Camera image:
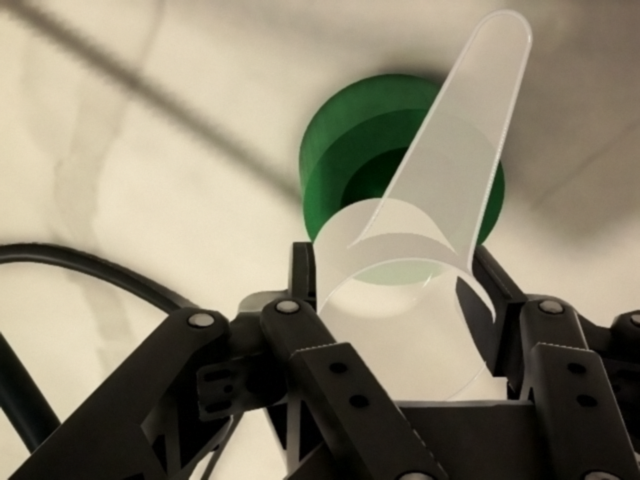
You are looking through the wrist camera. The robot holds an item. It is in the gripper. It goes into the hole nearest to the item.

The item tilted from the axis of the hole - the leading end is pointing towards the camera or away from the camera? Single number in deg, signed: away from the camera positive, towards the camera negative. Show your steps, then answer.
Leading end at (376, 257)
30 mm back along its center line: (391, 305)
If it were straight, that would be at (393, 318)
The difference has a component of 12.4 px towards the camera
At about 2.63 px/mm, that's 12.4 / 2.63 = 4.7 mm
Its tail end leans asin(4.7 / 30) = 9° that way, so its leading end points away from the camera
Answer: +9
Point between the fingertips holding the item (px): (384, 269)
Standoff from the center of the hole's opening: 22.9 mm
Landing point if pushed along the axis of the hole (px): (366, 221)
